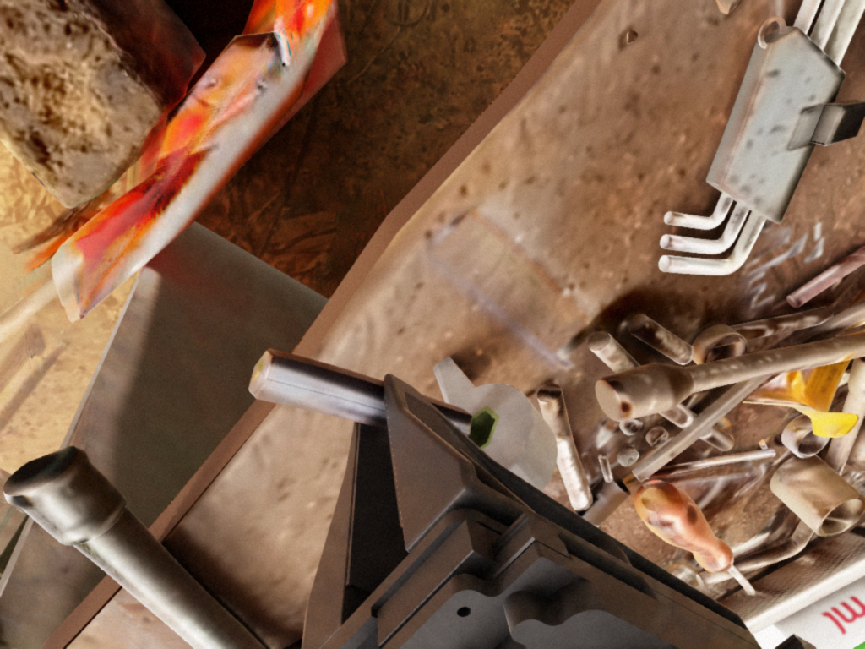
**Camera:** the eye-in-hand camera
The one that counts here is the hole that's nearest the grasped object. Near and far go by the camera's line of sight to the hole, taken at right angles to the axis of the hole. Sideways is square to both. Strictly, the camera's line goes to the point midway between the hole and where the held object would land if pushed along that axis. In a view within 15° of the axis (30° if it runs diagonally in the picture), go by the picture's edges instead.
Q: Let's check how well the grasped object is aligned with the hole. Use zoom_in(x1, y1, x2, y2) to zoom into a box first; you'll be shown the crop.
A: zoom_in(420, 380, 520, 480)
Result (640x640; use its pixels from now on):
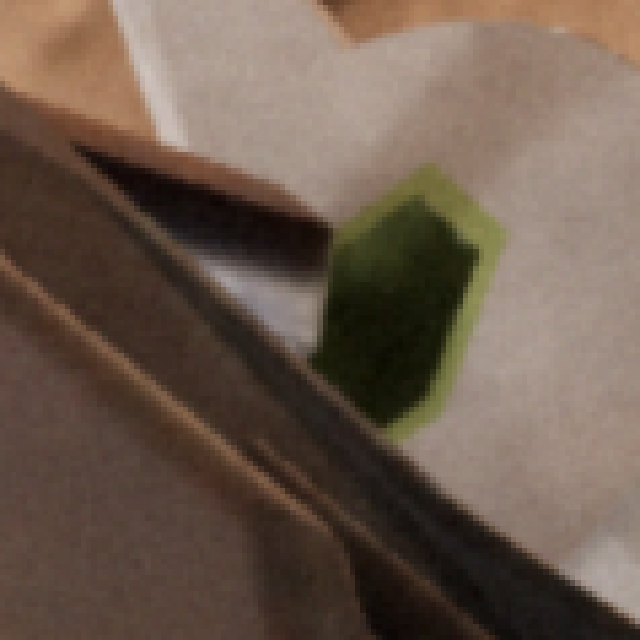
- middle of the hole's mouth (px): (359, 338)
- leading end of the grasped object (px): (273, 308)
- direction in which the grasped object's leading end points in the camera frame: [0.68, 0.30, 0.67]
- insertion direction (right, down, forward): [0.54, 0.64, 0.54]
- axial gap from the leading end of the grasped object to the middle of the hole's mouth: 2 mm
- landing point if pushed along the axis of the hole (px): (294, 330)
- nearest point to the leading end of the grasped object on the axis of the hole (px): (338, 315)

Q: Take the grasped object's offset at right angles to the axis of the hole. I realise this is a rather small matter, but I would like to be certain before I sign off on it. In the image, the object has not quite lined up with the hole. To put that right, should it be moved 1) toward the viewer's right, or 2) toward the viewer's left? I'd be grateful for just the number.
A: 1

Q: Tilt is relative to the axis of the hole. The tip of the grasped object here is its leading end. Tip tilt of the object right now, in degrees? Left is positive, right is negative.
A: -20°

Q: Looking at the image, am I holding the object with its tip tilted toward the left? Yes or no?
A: No

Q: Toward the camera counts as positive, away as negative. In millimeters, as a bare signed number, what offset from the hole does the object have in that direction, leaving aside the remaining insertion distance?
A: -4

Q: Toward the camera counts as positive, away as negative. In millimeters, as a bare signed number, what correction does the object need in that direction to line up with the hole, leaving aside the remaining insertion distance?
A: 4

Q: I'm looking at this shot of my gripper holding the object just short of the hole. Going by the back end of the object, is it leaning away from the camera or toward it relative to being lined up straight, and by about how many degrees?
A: Toward the camera, 11°

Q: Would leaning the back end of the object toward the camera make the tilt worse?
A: Yes
